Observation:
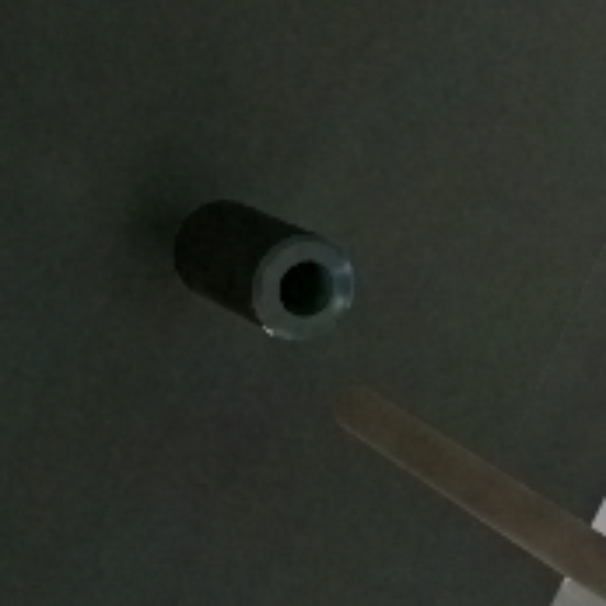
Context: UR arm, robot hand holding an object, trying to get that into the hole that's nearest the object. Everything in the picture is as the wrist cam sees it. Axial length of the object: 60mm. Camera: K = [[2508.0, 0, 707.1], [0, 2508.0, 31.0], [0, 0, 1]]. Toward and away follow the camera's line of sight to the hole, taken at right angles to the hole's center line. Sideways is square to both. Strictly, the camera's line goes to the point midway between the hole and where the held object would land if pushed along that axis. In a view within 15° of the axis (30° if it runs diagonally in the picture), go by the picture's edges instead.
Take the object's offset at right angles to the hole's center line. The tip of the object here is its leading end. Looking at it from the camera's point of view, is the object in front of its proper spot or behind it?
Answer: front
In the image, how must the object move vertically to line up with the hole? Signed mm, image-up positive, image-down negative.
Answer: +4.4 mm
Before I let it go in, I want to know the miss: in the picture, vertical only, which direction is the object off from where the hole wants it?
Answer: Down
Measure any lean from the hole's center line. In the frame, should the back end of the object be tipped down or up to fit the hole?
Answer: up
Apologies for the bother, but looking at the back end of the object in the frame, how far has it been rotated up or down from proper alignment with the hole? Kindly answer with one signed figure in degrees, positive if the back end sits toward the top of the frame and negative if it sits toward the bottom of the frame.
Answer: -1.9°
